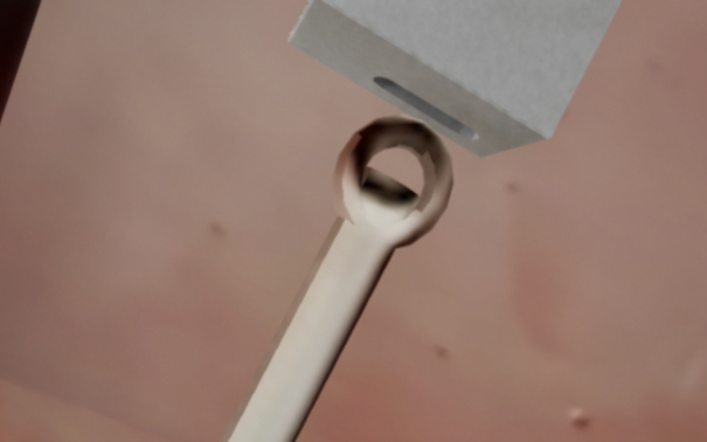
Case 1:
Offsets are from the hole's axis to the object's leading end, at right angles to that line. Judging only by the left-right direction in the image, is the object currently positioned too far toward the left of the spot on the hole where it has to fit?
No

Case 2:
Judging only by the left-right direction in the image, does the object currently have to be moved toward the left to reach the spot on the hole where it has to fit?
Yes

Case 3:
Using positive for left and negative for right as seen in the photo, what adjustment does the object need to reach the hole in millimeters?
+0.9 mm

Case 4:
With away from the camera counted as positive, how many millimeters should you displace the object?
20.3 mm
